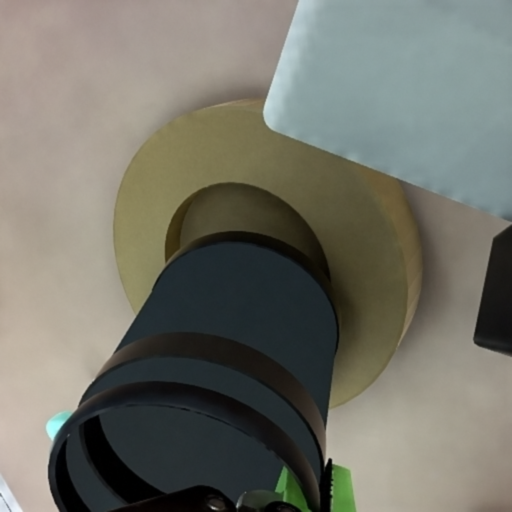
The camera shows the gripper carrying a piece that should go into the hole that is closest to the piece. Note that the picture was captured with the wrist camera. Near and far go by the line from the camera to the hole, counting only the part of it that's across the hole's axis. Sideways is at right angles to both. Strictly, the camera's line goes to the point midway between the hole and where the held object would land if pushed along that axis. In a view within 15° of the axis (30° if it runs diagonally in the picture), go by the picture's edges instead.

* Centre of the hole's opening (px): (242, 274)
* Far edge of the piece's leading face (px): (190, 364)
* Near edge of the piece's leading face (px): (311, 257)
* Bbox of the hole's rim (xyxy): [164, 182, 331, 358]
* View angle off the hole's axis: 37°
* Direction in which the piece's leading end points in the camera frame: [0.18, -0.47, 0.86]
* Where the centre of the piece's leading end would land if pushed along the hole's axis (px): (259, 302)
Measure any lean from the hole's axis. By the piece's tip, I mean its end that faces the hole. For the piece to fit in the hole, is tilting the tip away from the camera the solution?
No
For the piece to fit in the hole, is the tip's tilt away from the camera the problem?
Yes
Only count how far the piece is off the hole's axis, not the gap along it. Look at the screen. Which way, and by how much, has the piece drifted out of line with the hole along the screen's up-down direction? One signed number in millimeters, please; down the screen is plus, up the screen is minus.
+14.6 mm
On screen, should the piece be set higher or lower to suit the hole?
higher
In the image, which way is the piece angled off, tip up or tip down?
Tip up
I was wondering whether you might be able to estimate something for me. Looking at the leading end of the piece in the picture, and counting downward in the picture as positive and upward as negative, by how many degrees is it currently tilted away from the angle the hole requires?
-16°
